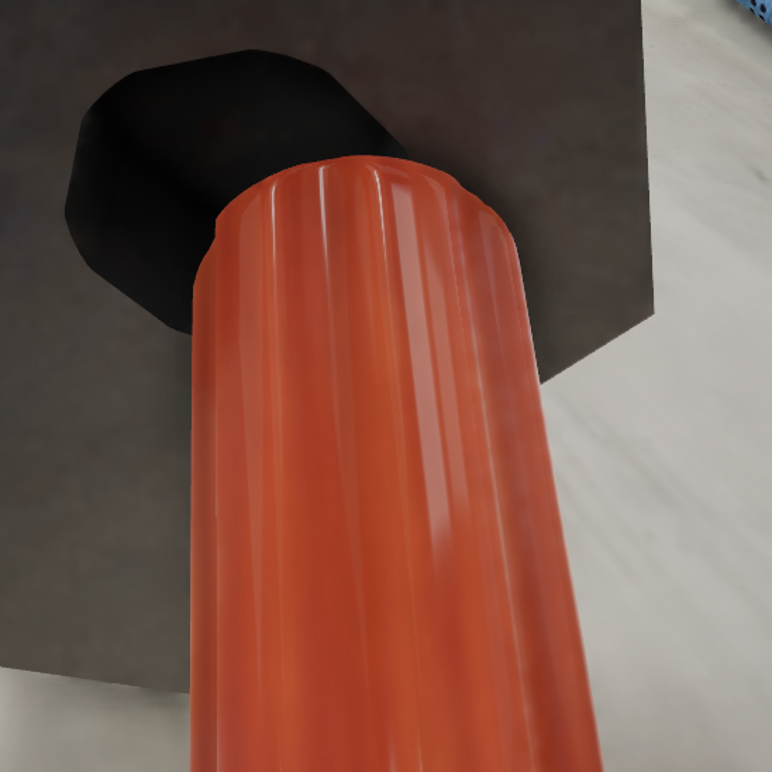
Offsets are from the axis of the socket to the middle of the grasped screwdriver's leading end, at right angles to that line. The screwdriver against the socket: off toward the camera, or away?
toward the camera
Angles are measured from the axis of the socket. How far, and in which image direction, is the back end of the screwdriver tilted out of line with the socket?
3° to the right
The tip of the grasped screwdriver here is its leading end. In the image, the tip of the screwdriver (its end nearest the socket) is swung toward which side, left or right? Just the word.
left
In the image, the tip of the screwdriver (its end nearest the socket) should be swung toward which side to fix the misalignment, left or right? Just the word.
right
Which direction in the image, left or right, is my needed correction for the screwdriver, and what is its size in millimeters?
Left, 10.4 mm
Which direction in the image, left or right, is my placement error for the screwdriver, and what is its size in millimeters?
Right, 10.4 mm
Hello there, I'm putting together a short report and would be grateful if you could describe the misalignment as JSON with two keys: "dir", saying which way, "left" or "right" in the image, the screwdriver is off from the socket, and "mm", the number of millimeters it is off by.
{"dir": "right", "mm": 10.4}
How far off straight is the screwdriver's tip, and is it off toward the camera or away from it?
15°, toward the camera
